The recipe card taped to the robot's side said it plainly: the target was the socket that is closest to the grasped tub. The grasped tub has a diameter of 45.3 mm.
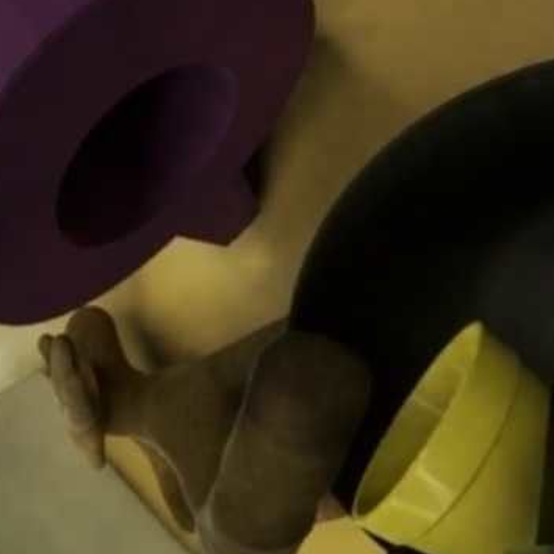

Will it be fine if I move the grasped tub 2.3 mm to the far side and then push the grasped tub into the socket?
Not yet. Tilt the grasped tub's rear end 10 degrees toward the bottom of the picture and 5 degrees to the far side, pivoting on its leading end. Then make that move, and slide it straight in.

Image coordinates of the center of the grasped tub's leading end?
[412, 418]

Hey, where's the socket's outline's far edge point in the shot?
[181, 192]

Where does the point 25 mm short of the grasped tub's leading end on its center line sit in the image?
[518, 482]

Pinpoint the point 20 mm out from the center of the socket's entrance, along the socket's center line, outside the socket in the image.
[213, 225]

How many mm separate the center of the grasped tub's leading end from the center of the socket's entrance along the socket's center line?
72.5 mm

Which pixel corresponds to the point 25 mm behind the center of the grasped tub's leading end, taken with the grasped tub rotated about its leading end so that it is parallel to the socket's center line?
[502, 496]

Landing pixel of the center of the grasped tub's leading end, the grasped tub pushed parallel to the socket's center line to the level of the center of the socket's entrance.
[147, 156]

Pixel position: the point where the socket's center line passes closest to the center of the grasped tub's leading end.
[410, 416]

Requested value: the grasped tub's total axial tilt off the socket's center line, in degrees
11 degrees
